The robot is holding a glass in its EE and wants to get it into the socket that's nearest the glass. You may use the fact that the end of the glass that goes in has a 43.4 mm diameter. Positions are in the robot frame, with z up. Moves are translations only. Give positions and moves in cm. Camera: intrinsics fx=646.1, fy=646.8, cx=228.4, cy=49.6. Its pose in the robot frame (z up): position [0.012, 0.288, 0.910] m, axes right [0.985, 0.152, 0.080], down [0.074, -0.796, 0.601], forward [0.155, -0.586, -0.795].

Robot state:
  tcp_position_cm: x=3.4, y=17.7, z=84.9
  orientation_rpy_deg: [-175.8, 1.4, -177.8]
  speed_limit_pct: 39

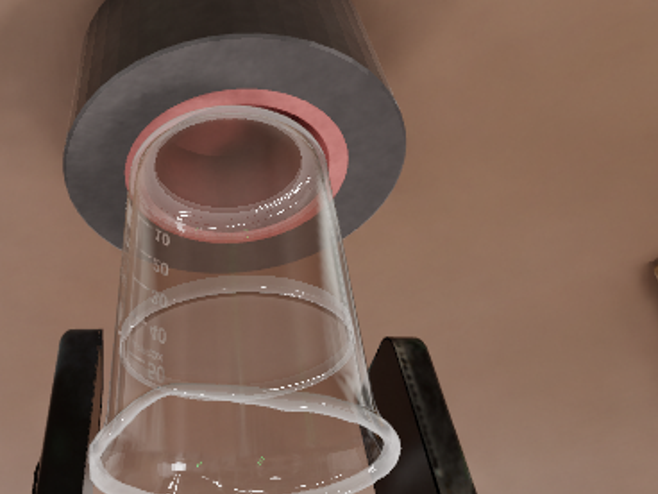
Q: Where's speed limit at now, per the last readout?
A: 39%

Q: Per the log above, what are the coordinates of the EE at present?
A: x=3.4, y=17.7, z=84.9
